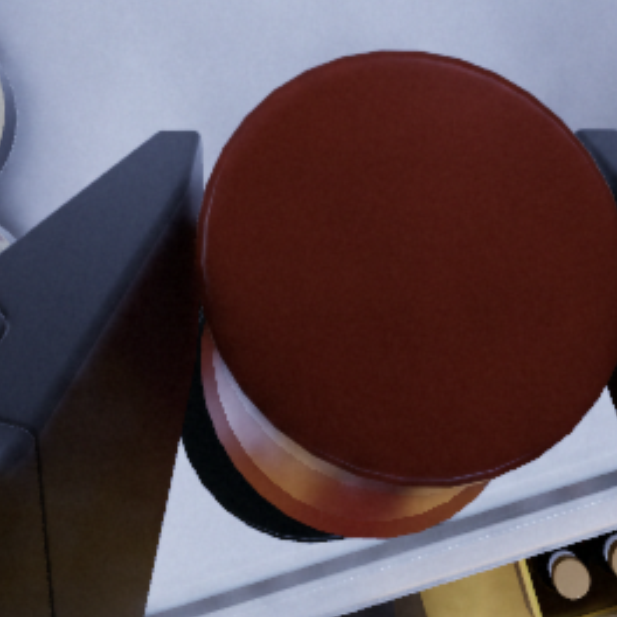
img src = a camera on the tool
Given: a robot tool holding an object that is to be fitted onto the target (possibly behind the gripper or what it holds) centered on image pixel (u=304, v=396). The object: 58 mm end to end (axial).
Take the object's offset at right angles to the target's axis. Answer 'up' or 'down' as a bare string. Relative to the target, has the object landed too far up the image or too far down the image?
up
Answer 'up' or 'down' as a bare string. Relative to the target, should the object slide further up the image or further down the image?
down
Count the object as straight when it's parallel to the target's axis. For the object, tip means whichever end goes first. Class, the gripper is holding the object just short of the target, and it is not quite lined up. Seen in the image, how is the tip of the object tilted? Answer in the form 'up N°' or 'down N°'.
down 12°
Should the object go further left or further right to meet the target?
left
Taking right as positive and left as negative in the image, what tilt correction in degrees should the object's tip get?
6°
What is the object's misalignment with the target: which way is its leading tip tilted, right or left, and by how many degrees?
Left, 6 degrees
